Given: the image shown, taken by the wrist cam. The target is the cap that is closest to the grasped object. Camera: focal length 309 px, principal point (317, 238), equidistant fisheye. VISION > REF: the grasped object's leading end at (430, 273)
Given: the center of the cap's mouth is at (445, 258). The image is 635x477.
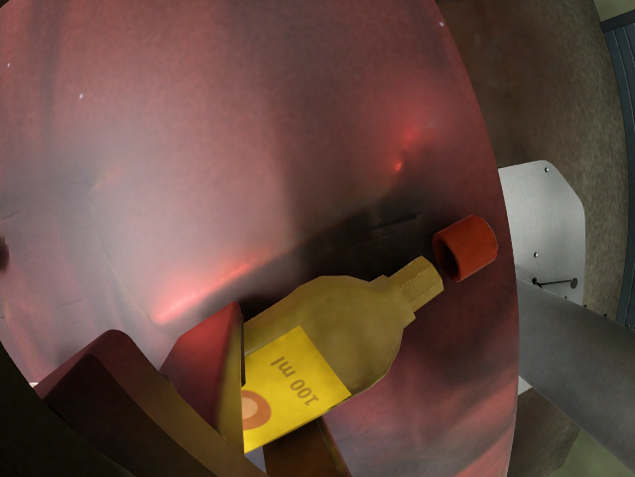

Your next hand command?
Swing the grasped object's back end 8° toward the top of the picture, pivoting on its leading end. Shift the grasped object 2.0 mm toward the top of the picture and 2.0 mm to the far side. Then push it straight in.

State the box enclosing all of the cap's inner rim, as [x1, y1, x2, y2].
[432, 238, 458, 279]

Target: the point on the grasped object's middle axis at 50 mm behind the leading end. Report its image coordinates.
(314, 352)

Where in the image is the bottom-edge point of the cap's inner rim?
(455, 279)

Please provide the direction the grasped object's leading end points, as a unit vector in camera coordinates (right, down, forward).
[0.84, -0.54, 0.08]

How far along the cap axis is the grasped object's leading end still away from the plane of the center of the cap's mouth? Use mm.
8.7 mm

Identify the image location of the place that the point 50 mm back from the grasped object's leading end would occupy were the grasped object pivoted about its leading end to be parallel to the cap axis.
(305, 335)

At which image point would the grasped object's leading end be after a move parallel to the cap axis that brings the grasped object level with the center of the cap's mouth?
(449, 262)

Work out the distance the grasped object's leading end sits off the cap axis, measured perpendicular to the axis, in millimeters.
2.9 mm
